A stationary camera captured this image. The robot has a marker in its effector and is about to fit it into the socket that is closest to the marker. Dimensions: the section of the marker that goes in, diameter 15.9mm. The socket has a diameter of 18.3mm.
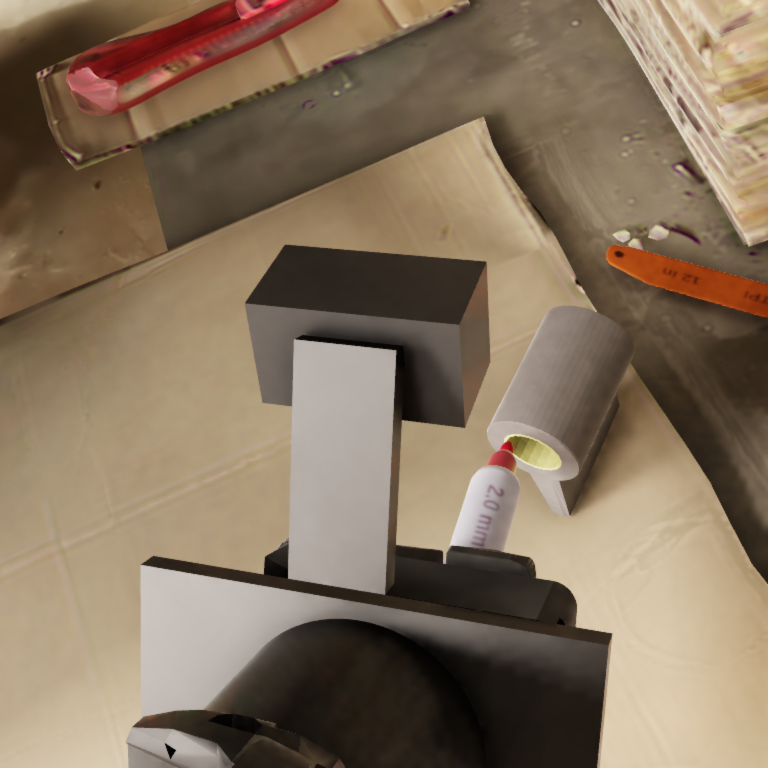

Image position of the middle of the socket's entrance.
(532, 452)
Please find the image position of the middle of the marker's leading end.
(509, 442)
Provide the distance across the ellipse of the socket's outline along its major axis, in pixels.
56 px
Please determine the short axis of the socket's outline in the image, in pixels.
23 px
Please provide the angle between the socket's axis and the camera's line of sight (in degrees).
65°
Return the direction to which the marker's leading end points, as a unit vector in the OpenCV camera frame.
[0.28, -0.67, 0.69]
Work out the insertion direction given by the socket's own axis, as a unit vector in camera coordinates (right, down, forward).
[0.45, -0.79, 0.42]
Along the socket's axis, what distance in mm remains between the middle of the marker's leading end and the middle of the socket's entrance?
3.3 mm
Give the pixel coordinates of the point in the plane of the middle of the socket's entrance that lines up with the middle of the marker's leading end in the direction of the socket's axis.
(513, 434)
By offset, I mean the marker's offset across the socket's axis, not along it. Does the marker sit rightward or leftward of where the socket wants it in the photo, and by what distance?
Leftward, 8.2 mm
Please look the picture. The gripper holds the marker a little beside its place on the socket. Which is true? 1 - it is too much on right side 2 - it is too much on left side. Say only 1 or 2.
2
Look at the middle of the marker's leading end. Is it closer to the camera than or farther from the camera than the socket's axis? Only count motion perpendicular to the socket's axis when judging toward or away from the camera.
closer
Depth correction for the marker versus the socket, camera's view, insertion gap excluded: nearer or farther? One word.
farther
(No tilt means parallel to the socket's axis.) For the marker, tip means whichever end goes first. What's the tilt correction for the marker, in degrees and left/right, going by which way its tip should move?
7° right
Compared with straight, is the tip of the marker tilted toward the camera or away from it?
The tip is tilted 18° away from the camera.
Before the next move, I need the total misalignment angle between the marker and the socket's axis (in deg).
20°
